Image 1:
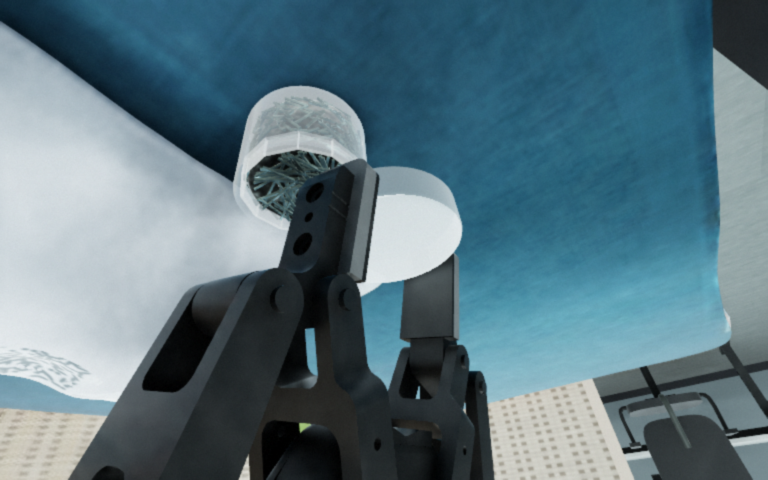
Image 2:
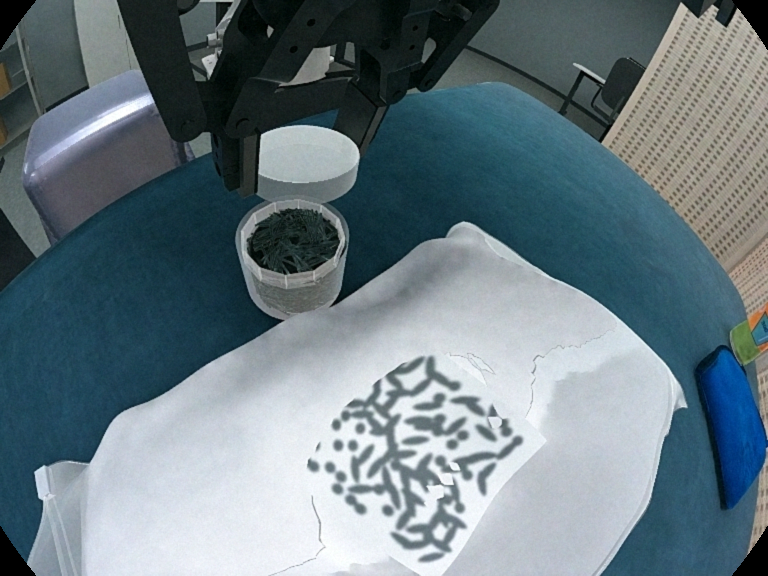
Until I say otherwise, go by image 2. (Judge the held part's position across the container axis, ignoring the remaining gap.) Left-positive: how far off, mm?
-4 mm
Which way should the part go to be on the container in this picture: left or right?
left
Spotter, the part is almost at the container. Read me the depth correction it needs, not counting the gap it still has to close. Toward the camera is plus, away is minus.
+30 mm
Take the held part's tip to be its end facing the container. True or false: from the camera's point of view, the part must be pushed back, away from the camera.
False
